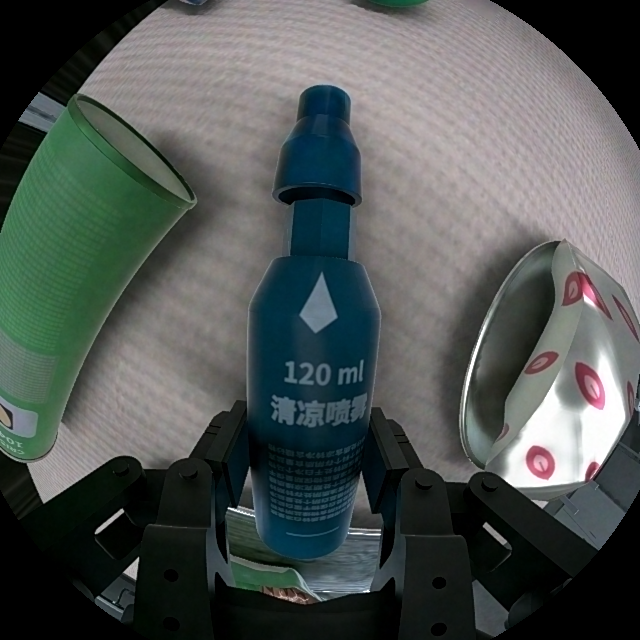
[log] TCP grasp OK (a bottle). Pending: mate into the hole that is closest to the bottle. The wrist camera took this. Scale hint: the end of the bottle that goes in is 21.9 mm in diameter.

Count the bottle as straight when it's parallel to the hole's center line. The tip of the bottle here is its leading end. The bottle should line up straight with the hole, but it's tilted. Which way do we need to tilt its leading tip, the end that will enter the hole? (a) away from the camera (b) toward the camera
b
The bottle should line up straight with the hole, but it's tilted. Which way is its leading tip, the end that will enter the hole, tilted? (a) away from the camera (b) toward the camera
a
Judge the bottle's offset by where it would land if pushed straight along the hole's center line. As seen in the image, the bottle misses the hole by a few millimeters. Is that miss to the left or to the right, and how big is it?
To the right, 2 mm
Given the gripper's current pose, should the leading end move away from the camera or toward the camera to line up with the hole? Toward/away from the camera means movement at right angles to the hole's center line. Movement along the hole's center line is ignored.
toward
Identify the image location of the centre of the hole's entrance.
[316, 199]
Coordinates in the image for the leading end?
[321, 211]
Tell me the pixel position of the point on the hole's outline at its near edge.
[317, 186]
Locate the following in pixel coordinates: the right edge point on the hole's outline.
[355, 203]
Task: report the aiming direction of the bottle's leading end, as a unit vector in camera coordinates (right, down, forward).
[0.07, -0.99, -0.08]
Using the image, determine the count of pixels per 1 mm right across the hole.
3.1
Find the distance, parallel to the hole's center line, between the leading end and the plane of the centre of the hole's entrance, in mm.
3 mm
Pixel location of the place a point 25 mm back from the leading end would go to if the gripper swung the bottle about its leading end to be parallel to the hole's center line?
[316, 286]
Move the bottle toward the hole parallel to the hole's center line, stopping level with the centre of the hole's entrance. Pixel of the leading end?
[322, 202]
